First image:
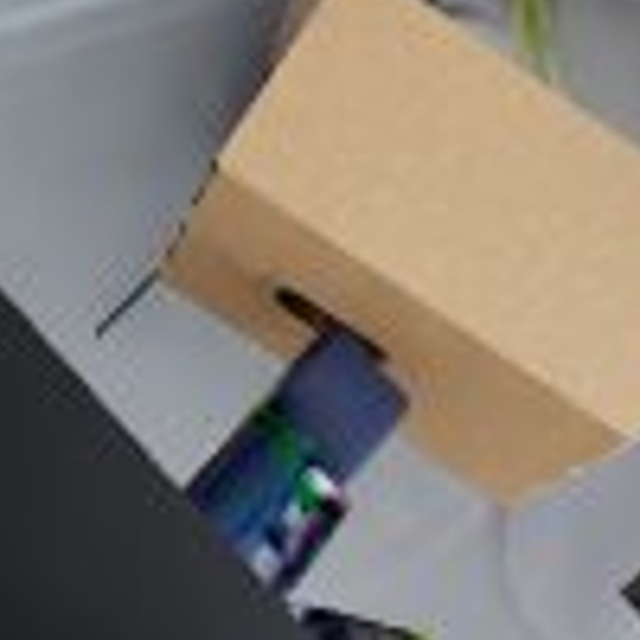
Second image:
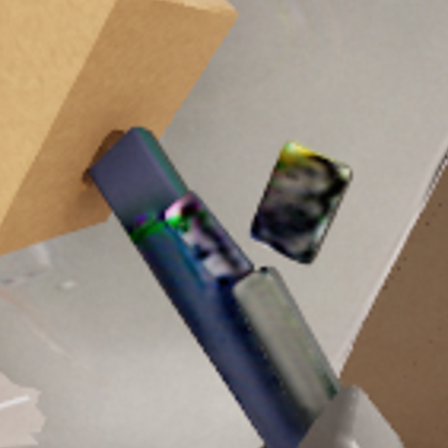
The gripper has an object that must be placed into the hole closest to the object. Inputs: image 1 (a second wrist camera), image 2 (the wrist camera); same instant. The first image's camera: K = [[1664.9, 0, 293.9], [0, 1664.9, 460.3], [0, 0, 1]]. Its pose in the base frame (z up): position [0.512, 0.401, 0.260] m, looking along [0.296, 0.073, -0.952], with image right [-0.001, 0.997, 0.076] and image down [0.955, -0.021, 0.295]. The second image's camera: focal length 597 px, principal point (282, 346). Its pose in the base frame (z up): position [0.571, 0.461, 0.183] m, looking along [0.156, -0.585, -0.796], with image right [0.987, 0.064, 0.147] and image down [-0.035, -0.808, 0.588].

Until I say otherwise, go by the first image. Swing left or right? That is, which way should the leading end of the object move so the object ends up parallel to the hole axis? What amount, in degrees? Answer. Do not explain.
left, 9 deg
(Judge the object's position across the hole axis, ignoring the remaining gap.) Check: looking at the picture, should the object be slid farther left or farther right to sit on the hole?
Farther left
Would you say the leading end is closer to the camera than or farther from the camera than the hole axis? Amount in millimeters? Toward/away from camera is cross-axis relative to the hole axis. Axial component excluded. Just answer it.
closer, 2.0 mm
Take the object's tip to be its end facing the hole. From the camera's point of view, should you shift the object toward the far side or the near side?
The far side
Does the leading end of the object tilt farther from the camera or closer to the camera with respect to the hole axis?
farther
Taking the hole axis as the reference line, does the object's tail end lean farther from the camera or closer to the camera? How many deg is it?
closer, 10 deg
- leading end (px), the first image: (369, 366)
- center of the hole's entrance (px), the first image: (332, 328)
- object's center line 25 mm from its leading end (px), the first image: (242, 509)
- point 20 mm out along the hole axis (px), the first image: (248, 464)
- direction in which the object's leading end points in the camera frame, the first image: [0.59, -0.66, 0.47]
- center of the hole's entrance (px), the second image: (100, 160)
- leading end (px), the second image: (116, 147)
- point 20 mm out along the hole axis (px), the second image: (175, 234)
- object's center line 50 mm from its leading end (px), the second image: (261, 377)
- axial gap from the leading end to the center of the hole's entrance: 2.5 mm
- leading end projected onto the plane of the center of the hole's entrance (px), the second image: (106, 137)
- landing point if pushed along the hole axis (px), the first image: (379, 349)
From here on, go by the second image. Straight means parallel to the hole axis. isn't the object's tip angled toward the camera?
no
